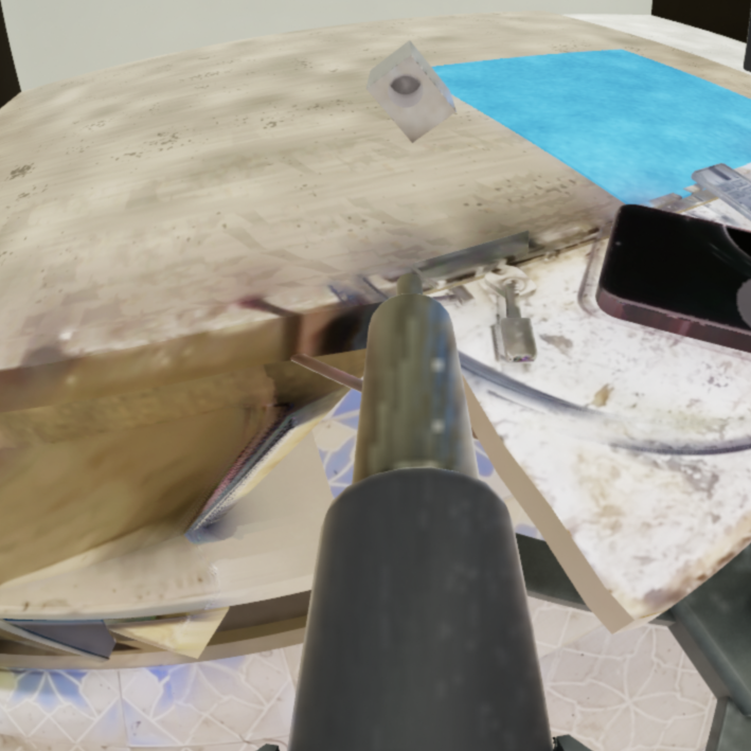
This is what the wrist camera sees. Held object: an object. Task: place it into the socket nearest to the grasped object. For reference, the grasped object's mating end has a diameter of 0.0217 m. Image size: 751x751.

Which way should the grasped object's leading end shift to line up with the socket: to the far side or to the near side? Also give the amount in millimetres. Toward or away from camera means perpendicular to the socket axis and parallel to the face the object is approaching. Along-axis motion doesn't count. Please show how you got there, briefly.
Leading end at (409, 284), socket at (405, 91)
Gap along the axis ≈ 202.6 mm
Pushed straight in, it lands at (405, 91)
Its miss has a component of 0.2 px to the far side
Scale that way ≈ 1.41 px/mm
Offset = 0.2 / 1.41 = 0.1 mm
Answer: near side, 0.1 mm
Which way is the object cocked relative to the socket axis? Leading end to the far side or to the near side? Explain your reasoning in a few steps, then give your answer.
If it were straight, the object would be seen about 39° from end-on
It's seen about 27° from end-on
Its rear end leans 39 - 27 = 12° to the near side, so its leading end points to the far side
Answer: far side
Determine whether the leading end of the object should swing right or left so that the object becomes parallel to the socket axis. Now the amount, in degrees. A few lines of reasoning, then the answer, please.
Leading end at (409, 284)
50 mm back along its center line: (412, 384)
If it were straight, that would be at (410, 417)
The difference has a component of 2.8 px right
At about 4.42 px/mm, that's 2.8 / 4.42 = 0.6 mm
Its rear end leans asin(0.6 / 50) = 1° that way, so its leading end points left
Answer: right, 1°
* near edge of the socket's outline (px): (405, 73)
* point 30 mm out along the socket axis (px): (405, 104)
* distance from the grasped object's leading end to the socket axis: 0.3 mm
